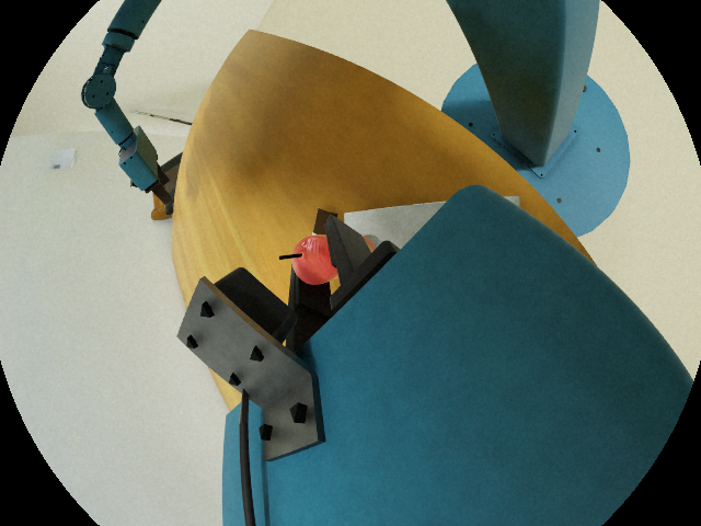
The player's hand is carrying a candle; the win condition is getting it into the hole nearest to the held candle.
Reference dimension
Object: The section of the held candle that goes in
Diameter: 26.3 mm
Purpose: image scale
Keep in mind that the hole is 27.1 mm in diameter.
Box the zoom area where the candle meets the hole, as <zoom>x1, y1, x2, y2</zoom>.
<zoom>220, 130, 430, 340</zoom>
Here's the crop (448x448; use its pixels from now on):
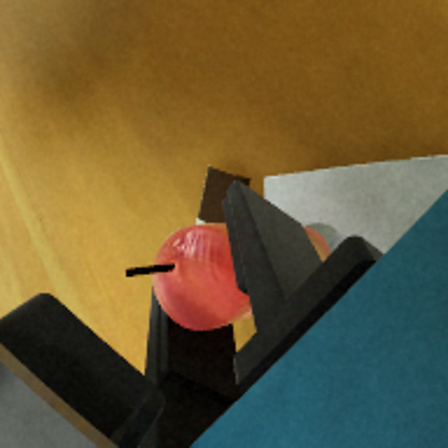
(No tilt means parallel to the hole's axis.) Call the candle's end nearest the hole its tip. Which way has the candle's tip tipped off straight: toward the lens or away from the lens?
Away from the lens, by 15°.
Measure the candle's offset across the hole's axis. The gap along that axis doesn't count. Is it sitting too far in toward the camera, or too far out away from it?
Too far out away from it
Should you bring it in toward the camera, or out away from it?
In toward the camera
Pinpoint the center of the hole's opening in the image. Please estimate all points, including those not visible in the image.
(317, 260)
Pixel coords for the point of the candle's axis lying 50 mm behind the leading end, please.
(233, 271)
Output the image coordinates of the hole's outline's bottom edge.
(321, 298)
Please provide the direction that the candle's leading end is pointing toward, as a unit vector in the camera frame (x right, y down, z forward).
[0.39, -0.09, 0.92]
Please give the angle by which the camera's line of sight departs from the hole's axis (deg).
34 degrees
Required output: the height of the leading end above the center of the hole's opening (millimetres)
3.4 mm
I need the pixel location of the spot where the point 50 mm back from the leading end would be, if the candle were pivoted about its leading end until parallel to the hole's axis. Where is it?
(196, 272)
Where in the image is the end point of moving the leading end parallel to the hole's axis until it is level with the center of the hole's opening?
(304, 261)
